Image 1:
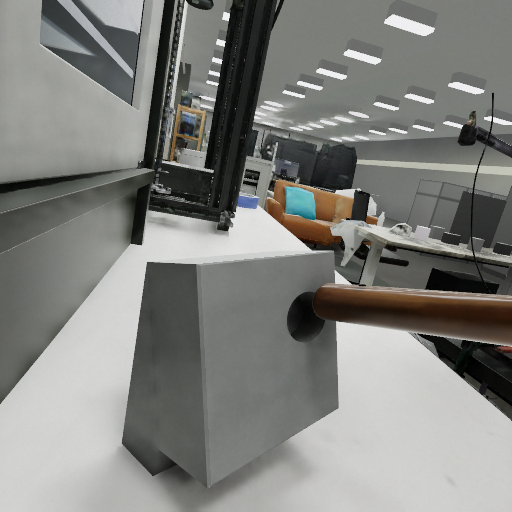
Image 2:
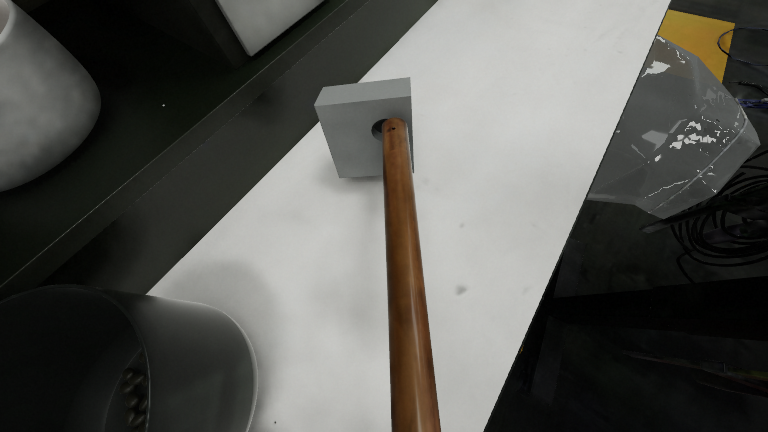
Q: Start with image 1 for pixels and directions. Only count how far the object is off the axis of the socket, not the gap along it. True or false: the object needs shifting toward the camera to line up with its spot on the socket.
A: True
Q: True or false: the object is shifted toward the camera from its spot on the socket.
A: False
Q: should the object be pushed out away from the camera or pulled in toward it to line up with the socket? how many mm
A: pulled in toward the camera, 4.1 mm
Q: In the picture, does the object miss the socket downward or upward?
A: It misses upward in the picture.
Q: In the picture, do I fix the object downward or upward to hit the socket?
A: Fix it downward in the picture.
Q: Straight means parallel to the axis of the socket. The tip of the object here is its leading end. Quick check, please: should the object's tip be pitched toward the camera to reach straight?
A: No
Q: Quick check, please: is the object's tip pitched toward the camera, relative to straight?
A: Yes
